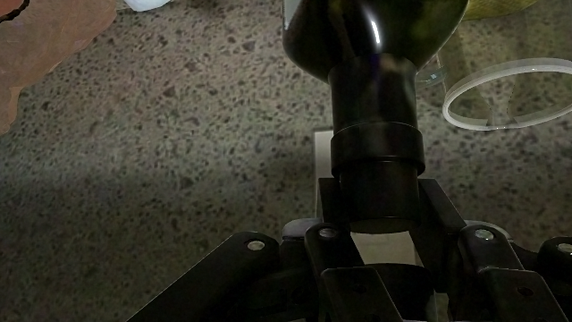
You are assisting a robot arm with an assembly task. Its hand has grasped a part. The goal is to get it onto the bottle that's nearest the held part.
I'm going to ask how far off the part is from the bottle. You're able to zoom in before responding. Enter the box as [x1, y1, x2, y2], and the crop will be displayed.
[290, 170, 440, 320]
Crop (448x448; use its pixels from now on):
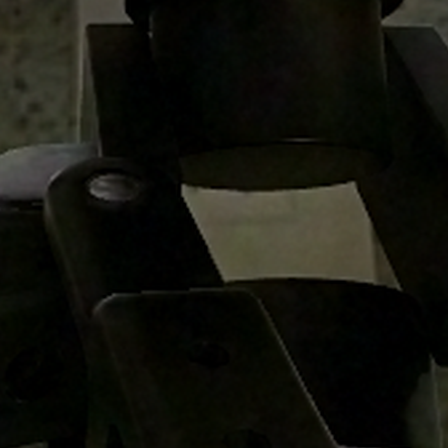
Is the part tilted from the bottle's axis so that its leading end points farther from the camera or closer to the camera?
Farther
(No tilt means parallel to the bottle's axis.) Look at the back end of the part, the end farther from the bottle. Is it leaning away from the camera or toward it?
Toward it
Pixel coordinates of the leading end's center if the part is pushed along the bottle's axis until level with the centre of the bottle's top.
(270, 180)
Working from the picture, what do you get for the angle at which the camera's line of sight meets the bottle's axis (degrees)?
78°
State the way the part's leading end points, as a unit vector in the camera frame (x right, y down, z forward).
[0.02, -0.90, 0.43]
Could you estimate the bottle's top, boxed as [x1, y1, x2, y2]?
[154, 143, 394, 192]
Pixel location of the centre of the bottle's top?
(272, 169)
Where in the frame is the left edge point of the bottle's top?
(154, 174)
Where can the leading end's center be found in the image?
(278, 309)
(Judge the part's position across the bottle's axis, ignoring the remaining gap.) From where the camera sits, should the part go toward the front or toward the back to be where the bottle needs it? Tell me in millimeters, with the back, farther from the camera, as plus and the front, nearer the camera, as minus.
-5.4 mm
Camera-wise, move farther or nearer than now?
Nearer
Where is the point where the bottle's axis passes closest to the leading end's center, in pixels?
(281, 302)
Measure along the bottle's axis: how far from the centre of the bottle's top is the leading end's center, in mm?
13.7 mm
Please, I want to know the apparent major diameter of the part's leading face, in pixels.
288 px
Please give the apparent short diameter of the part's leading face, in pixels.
62 px
